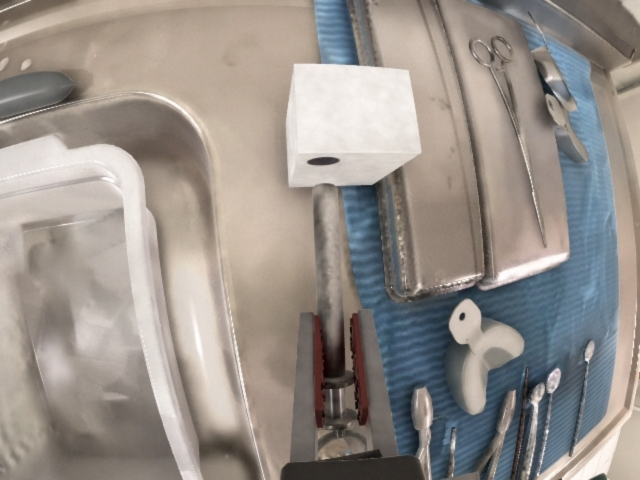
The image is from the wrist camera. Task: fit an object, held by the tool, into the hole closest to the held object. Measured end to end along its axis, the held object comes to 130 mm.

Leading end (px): (324, 185)
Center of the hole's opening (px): (323, 161)
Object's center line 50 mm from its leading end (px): (331, 312)
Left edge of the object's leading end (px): (312, 186)
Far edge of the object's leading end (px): (324, 188)
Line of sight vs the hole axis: 74.7 degrees
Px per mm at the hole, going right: 2.7
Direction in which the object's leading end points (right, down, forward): [-0.06, -0.99, 0.11]
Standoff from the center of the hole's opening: 8 mm
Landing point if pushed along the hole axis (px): (323, 166)
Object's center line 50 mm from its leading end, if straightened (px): (332, 310)
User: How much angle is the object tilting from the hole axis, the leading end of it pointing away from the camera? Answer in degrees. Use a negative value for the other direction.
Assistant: 4.9
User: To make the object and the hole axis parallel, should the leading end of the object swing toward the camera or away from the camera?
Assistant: Toward
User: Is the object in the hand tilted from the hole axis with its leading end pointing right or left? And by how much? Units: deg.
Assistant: Right, 0.4 degrees
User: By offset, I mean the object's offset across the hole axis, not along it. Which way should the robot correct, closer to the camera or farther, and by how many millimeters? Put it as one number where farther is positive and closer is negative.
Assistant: -8 mm
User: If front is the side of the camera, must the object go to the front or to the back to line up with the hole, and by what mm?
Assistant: To the front, 8 mm.
